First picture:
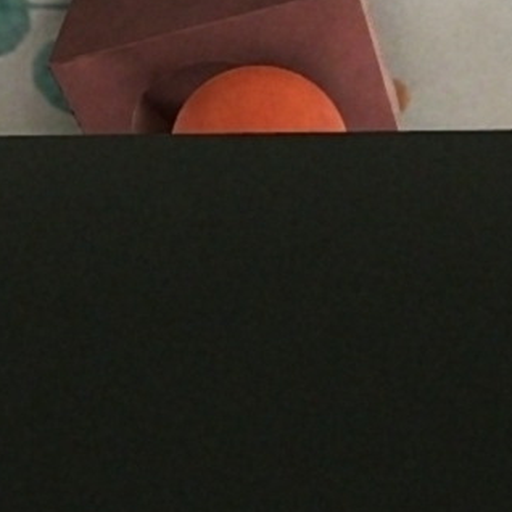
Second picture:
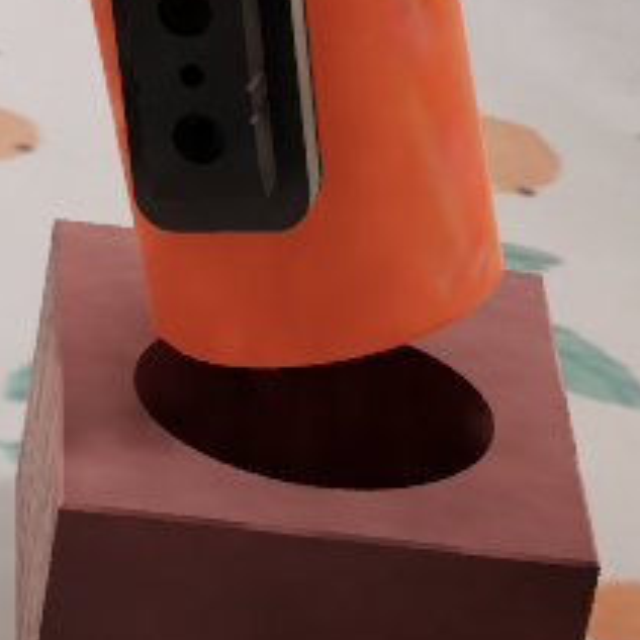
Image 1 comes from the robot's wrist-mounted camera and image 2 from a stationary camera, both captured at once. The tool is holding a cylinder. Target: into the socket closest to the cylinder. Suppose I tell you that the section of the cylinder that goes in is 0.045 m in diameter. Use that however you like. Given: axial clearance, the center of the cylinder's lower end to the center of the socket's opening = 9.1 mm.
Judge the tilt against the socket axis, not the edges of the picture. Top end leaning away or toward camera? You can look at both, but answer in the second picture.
away

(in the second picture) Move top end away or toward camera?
toward

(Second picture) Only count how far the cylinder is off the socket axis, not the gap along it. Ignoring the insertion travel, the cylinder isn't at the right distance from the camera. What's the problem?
It's too far from the camera.

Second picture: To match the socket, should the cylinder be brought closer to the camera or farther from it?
Closer

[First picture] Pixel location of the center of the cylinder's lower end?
(260, 152)

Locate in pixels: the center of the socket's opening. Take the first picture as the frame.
(219, 135)

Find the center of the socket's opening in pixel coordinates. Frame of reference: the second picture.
(314, 400)

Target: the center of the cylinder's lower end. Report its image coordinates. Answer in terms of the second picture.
(328, 298)

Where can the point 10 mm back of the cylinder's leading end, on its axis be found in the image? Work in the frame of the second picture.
(315, 226)

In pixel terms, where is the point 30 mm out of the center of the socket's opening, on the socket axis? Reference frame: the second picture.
(352, 187)

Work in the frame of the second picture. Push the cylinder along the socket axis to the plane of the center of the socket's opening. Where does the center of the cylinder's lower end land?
(317, 361)

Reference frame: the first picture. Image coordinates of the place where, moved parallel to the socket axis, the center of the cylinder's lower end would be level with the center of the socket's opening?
(260, 128)
